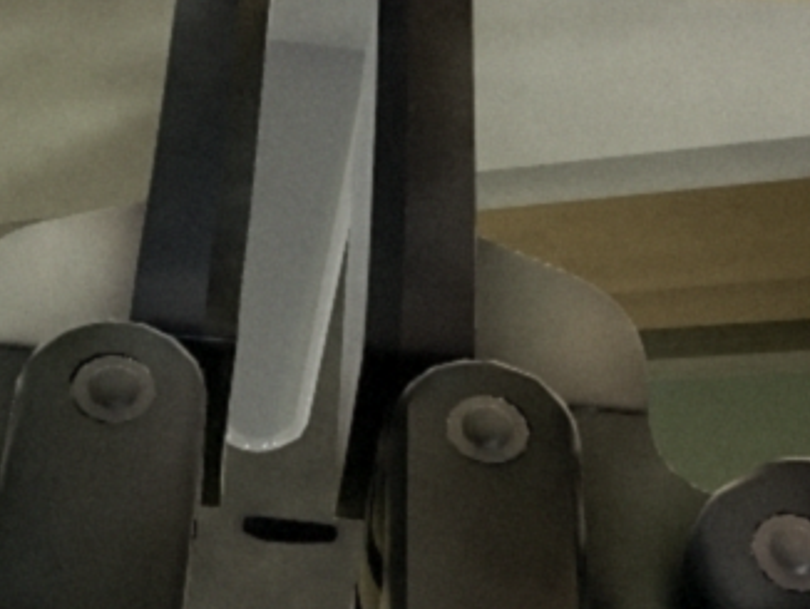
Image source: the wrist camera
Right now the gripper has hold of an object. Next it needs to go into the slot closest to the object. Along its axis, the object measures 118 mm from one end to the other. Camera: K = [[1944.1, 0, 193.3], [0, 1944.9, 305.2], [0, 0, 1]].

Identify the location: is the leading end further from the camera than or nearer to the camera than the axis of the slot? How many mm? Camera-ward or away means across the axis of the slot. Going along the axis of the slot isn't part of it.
2.7 mm nearer
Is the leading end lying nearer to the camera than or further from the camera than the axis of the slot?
nearer
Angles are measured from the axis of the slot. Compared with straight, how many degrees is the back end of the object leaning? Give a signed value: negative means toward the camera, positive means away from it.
+11°
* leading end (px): x=251, y=444
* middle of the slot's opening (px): x=289, y=531
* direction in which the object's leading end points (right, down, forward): [-0.07, 0.59, 0.80]
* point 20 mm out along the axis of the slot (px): x=303, y=472
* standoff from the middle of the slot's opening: 31.6 mm
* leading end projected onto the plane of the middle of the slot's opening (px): x=235, y=542
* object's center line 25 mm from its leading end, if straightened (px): x=268, y=345
